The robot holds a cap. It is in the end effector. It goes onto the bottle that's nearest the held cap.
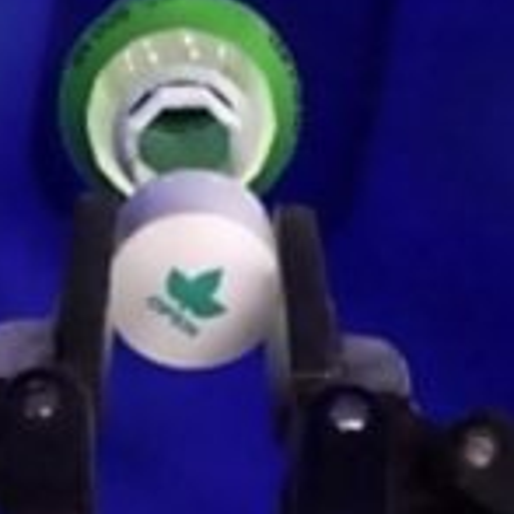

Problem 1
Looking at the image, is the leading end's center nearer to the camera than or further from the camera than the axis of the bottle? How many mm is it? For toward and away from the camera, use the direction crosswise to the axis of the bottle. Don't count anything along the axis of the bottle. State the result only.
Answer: further, 14 mm

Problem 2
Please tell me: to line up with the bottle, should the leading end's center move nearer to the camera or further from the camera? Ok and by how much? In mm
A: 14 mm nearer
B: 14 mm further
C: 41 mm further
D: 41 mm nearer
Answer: A

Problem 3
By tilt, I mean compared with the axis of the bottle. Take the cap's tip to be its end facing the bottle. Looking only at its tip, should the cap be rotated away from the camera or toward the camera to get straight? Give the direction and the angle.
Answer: Away from the camera, 5°

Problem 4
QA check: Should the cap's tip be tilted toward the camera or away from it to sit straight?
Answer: The tip should be tilted 5° away from the camera.
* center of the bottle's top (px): [185, 156]
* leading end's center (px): [191, 243]
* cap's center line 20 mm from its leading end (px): [193, 293]
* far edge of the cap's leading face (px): [200, 312]
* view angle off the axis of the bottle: 13°

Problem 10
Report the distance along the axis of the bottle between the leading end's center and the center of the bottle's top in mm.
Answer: Hard to tell from nearly end-on: about 4 to 21 mm. A side view would settle it.
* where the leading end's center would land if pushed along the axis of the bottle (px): [189, 220]
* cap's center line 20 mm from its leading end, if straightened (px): [196, 284]
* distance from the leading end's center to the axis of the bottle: 14 mm
